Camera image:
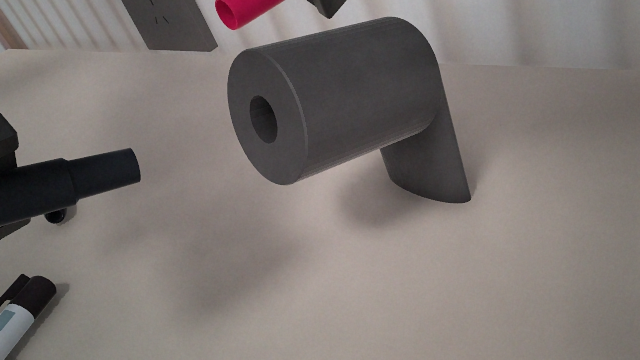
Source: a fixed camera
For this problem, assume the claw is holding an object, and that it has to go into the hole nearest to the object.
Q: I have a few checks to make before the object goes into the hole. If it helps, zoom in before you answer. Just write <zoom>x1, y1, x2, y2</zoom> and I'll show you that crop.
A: <zoom>0, 0, 360, 360</zoom>
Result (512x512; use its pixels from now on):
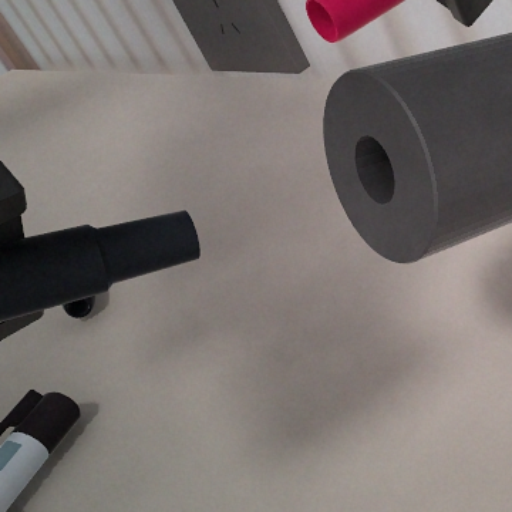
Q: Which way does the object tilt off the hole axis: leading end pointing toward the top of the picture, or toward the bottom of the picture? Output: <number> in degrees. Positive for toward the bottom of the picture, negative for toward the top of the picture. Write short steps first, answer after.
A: Leading end at (190, 234)
20 mm back along its center line: (53, 269)
If it were straight, that would be at (56, 277)
The difference has a component of 9.7 px toward the top of the picture
At about 7.05 px/mm, that's 9.7 / 7.05 = 1.4 mm
Its back end leans asin(1.4 / 20) = 4° that way, so its leading end points toward the bottom of the picture
Answer: 4
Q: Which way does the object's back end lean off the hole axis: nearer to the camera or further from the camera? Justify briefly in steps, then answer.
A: Leading end at (190, 234)
20 mm back along its center line: (53, 269)
If it were straight, that would be at (56, 277)
The difference has a component of 0.8 px further from the camera
At about 0.94 px/mm, that's 0.8 / 0.94 = 0.9 mm
Its back end leans asin(0.9 / 20) = 3° that way, so its leading end points nearer to the camera
Answer: further
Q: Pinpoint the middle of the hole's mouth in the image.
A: (374, 170)
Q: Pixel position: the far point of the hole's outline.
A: (358, 175)
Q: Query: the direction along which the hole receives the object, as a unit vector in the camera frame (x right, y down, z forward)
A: [0.78, -0.32, 0.54]
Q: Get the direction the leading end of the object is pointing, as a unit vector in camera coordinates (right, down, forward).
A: [0.82, -0.26, 0.51]
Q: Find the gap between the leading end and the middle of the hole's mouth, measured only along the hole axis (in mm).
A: 34.6
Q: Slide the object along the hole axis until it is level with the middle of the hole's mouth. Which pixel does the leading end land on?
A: (375, 175)
